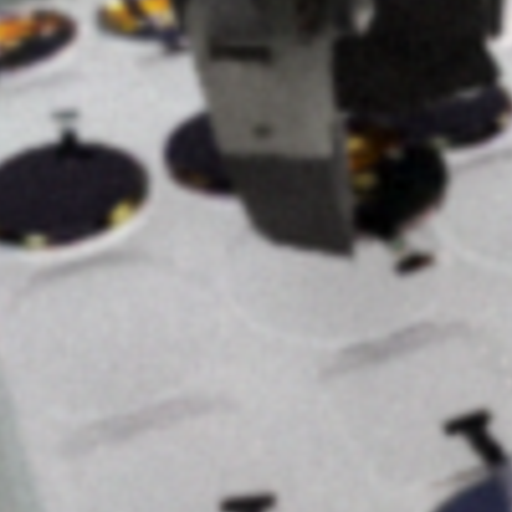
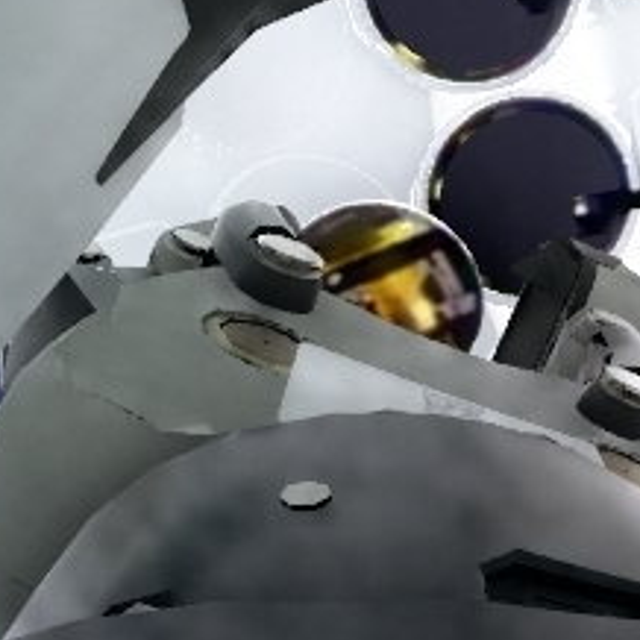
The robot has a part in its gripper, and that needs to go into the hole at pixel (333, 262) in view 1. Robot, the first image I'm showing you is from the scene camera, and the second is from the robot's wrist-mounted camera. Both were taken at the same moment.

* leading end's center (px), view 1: (346, 181)
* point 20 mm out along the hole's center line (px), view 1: (331, 186)
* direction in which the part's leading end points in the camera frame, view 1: [-0.06, 0.84, 0.54]
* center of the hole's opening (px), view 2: (307, 261)
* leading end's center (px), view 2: (377, 300)
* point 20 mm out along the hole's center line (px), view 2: (290, 294)
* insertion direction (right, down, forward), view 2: [0.08, -0.21, 0.97]
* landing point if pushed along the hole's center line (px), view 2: (381, 284)
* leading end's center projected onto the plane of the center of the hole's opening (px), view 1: (347, 215)
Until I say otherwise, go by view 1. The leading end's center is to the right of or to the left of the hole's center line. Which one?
right
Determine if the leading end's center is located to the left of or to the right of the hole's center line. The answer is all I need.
right
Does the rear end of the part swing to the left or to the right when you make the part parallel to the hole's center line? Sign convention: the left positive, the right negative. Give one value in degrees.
1.2
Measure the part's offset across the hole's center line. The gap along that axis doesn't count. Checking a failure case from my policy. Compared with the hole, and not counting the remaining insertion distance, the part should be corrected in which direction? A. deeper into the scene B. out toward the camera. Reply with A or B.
B
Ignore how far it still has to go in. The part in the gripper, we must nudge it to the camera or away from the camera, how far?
To the camera, 17.2 mm.
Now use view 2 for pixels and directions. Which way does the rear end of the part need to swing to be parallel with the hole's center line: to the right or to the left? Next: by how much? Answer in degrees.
1.1 degrees right
